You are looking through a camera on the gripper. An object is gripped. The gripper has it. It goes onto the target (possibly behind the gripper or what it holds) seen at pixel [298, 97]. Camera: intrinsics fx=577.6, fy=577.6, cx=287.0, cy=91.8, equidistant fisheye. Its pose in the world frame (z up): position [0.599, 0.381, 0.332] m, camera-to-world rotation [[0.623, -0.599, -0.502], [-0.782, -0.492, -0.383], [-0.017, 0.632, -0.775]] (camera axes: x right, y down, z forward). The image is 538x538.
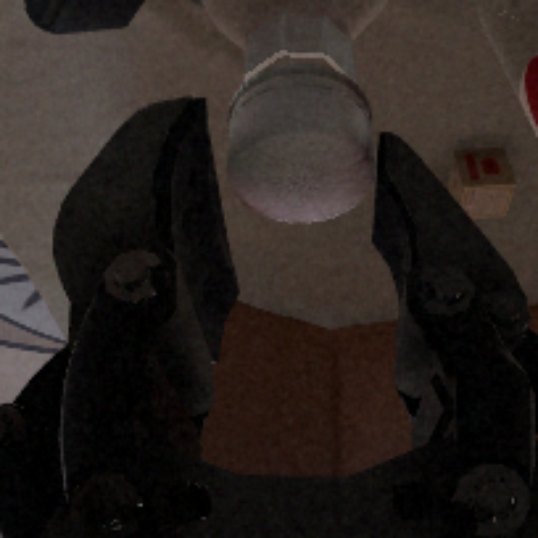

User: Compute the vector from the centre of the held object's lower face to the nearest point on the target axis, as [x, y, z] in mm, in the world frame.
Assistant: [3.6, 3.4, 0.0]
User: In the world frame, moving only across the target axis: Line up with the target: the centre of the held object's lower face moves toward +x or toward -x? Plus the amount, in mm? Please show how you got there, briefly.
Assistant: Move to the right ≈ -0.4 mm, along [0.63, -0.77, 0.00]
Move away from the viewer ≈ -4.9 mm, along [-0.77, -0.63, 0.00]
x: -0.4 × 0.63 + -4.9 × -0.77 = 3.5 mm
=> +x, 3.5 mm
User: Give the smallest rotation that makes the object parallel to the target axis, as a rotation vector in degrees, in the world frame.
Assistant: [-2, 1, 0]
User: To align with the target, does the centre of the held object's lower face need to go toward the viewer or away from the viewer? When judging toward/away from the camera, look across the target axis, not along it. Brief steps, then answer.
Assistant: Leading end at [300, 119], target at [298, 97]
Gap along the axis ≈ 2.1 mm
Pushed straight on, it lands at [300, 113]
Its miss has a component of 15.9 px away from the viewer
Scale that way ≈ 3.24 px/mm
Offset = 15.9 / 3.24 = 4.9 mm
=> Toward
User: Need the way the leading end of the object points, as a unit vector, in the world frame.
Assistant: [0.02, 0.03, -1.00]
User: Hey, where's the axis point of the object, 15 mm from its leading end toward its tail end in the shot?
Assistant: [300, 167]
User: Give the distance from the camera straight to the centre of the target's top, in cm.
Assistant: 13.4 cm
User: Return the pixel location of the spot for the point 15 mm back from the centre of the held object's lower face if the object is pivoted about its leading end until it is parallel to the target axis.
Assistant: [299, 166]
